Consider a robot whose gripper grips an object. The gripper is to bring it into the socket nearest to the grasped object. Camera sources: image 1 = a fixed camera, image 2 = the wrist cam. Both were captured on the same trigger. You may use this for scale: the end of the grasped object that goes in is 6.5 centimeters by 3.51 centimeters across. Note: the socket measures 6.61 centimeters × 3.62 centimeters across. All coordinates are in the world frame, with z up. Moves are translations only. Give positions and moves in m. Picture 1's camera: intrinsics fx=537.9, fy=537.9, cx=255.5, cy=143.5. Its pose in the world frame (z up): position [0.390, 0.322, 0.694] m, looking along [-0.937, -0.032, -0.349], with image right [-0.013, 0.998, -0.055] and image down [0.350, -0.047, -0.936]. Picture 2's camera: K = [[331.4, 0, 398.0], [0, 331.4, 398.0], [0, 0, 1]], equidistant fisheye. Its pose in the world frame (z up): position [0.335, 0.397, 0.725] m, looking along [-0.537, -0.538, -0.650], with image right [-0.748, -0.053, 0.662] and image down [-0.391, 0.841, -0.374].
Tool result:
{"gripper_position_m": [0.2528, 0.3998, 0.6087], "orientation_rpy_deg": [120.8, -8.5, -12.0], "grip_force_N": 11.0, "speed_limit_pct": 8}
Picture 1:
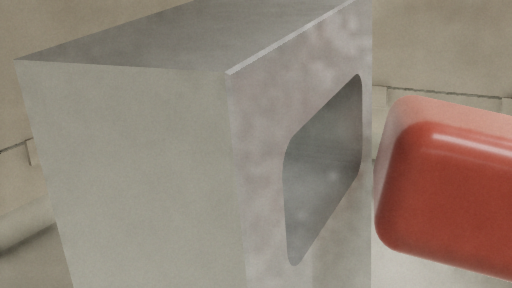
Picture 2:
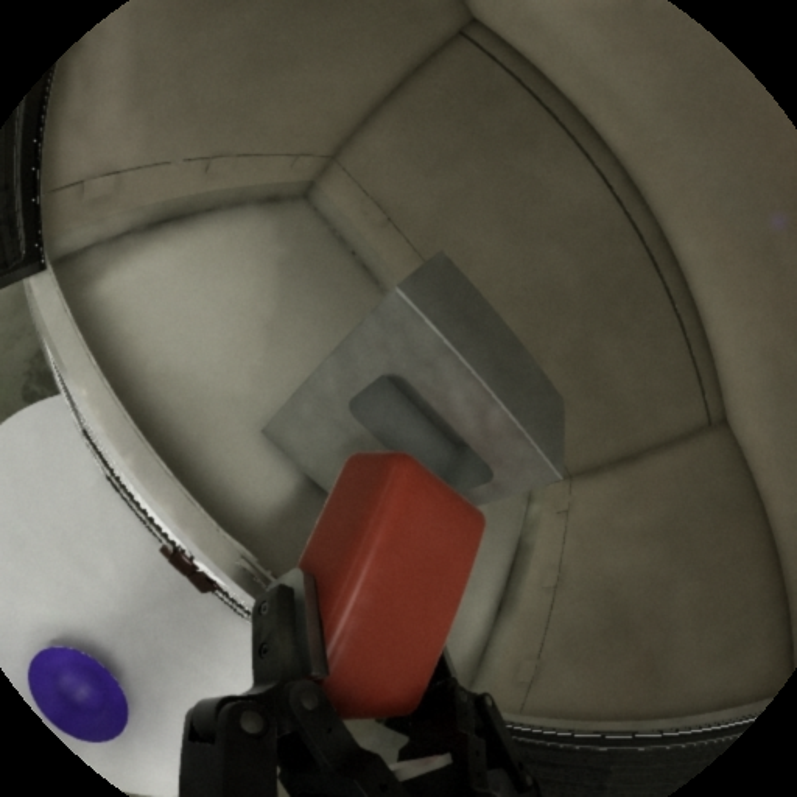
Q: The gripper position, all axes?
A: [0.2528, 0.3998, 0.6087]
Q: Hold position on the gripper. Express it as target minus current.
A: [0.0000, 0.0000, 0.0000]
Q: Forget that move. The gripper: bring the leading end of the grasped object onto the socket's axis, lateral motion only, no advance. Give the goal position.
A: [0.2633, 0.3948, 0.6106]
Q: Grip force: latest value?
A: 11.0 N
